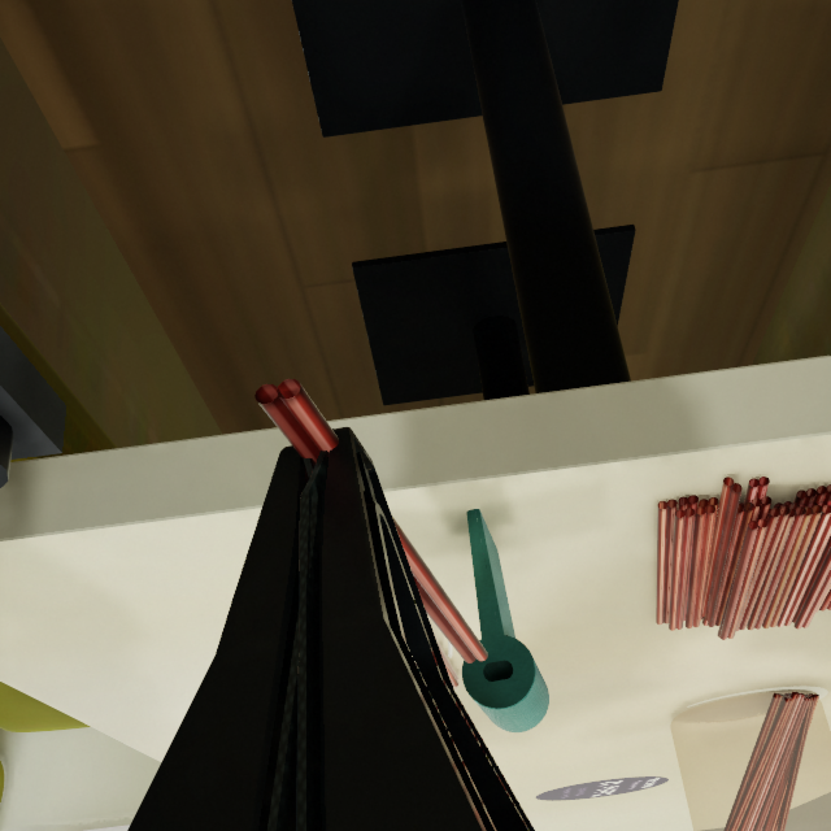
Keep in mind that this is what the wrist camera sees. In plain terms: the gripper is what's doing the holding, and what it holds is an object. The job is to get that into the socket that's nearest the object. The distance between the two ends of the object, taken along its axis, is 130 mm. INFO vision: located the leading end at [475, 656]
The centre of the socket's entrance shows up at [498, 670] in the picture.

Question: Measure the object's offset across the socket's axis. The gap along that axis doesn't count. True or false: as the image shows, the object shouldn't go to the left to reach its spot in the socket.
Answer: True
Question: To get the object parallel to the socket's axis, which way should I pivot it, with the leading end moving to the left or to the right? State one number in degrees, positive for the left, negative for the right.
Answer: 1
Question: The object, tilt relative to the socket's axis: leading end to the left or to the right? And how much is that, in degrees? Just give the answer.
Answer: Right, 1°
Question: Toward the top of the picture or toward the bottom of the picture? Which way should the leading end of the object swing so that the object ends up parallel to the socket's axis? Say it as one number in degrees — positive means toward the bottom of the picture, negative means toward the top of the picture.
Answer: -1
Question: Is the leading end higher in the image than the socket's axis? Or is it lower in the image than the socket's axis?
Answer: Lower
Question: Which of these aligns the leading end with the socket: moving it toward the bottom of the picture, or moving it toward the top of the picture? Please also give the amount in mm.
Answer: Up, 3.3 mm
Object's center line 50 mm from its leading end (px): [427, 592]
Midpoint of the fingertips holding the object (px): [338, 468]
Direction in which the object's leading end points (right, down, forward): [0.24, 0.46, 0.85]
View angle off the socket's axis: 15°
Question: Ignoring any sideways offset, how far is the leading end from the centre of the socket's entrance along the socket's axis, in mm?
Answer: Can't tell exactly when looking along the axis: about 17 to 44 mm. A look from the side would help.
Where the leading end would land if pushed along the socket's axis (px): [495, 683]
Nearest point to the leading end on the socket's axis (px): [479, 642]
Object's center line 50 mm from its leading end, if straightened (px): [432, 595]
